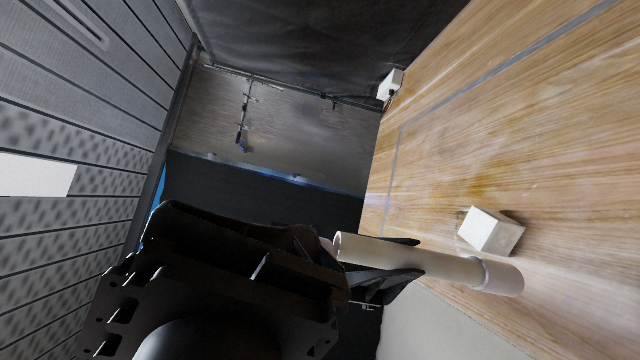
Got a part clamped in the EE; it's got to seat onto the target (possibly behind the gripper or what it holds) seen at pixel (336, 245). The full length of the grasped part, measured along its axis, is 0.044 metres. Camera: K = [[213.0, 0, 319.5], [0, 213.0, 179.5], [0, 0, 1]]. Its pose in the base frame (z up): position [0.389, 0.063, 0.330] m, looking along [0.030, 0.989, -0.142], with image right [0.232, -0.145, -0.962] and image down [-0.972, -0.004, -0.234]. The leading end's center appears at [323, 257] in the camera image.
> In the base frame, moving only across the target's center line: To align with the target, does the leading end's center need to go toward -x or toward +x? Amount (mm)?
+x, 12.2 mm
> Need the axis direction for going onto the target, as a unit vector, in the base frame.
[0.00, 0.00, -1.00]
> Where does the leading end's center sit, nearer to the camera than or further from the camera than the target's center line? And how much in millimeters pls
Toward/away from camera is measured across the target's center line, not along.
Unclear from this view: probably between 13.0 mm nearer and 2.0 mm further. I'd look again from closer, or from another side.
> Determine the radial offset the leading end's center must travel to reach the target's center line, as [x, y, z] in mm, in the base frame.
[12.2, 4.2, 0.0]
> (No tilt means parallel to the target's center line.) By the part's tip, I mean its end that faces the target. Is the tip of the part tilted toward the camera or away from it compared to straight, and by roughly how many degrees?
Away from the camera, 25°
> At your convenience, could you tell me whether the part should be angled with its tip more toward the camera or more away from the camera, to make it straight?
Toward
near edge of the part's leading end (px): [335, 260]
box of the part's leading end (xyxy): [312, 238, 335, 277]
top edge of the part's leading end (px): [326, 238]
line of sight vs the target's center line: 74°
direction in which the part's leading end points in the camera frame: [0.78, 0.34, 0.52]
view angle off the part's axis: 52°
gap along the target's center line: 10.3 mm
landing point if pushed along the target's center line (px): [334, 259]
